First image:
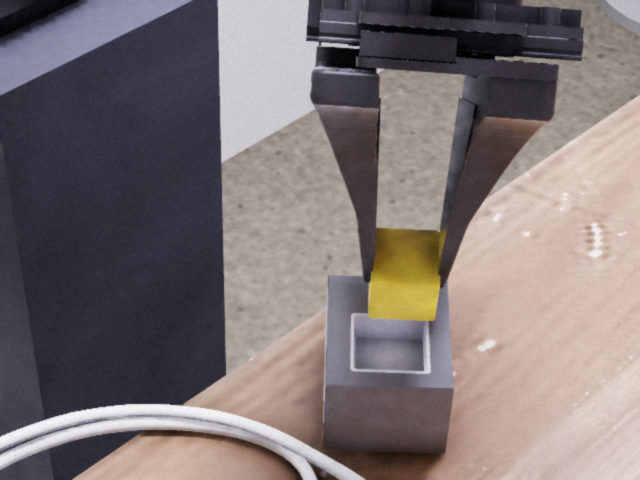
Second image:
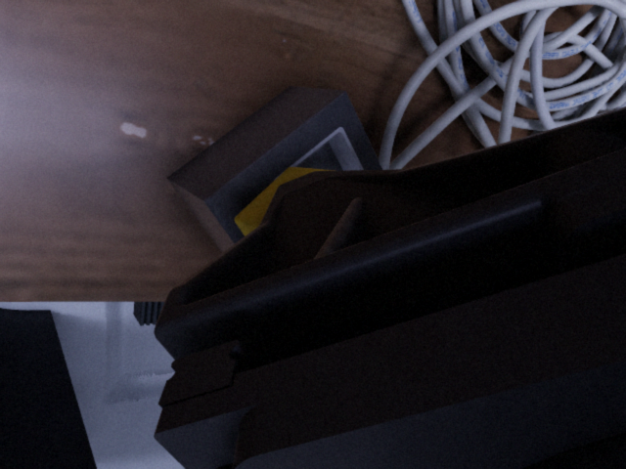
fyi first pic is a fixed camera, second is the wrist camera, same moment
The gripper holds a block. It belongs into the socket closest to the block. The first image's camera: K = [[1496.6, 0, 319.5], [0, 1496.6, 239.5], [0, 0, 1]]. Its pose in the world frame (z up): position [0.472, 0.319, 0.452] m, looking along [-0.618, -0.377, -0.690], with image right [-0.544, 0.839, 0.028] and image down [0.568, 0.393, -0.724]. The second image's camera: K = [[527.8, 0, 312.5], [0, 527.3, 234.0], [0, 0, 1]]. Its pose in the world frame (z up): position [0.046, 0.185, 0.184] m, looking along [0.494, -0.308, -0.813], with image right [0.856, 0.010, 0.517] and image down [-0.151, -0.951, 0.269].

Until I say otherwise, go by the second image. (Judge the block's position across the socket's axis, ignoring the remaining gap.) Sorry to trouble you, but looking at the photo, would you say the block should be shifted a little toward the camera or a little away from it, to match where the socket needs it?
away
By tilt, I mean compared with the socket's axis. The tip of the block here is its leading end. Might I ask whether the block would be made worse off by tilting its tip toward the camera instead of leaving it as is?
Yes
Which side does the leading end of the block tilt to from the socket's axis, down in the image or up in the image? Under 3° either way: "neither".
Down
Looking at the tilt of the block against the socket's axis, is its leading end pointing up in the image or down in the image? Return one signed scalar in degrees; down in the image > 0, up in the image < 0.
9
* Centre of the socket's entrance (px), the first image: (390, 342)
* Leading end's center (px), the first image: (401, 293)
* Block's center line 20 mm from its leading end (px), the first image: (405, 262)
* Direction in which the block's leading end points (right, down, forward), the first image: [-0.02, 0.58, 0.81]
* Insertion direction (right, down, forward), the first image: [-0.03, 0.72, 0.69]
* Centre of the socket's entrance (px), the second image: (328, 188)
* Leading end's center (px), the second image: (281, 223)
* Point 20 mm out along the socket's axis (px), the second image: (364, 202)
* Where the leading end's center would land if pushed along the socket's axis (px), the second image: (273, 218)
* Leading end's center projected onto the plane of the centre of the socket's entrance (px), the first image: (400, 302)
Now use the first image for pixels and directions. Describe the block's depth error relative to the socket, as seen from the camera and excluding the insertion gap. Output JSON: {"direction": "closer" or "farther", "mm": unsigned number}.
{"direction": "farther", "mm": 21}
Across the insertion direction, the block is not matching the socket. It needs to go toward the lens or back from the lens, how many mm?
Toward the lens, 21 mm.
